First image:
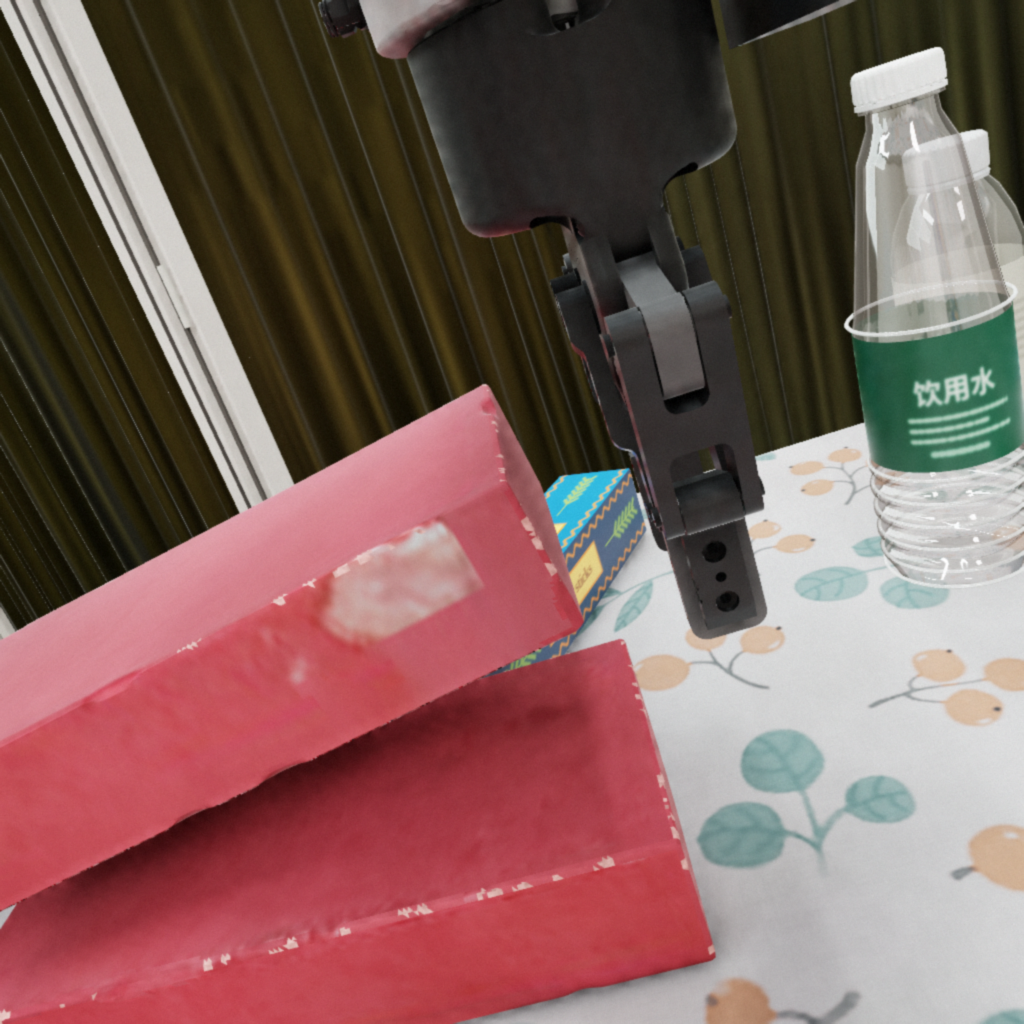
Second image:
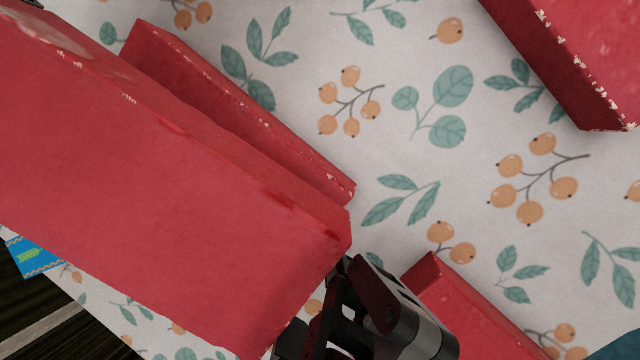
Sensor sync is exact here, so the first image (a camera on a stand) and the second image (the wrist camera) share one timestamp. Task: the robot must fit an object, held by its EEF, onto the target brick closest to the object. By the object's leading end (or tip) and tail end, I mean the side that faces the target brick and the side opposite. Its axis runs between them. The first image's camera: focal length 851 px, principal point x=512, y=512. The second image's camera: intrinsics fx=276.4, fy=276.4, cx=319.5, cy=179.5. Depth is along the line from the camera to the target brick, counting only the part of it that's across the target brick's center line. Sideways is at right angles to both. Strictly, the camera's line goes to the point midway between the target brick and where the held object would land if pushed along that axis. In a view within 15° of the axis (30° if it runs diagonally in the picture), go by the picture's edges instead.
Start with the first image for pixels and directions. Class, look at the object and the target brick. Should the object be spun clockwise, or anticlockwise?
clockwise

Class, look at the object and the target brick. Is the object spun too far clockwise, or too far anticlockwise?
anticlockwise

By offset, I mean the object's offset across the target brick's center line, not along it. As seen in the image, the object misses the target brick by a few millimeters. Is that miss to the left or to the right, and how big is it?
To the left, 2.2 mm

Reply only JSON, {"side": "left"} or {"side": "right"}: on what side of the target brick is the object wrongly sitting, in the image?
{"side": "left"}

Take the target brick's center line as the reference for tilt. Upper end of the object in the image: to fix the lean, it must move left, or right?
right

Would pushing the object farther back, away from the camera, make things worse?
Yes

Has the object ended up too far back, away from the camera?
Yes

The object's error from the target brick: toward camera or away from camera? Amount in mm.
Away from camera, 14.3 mm.
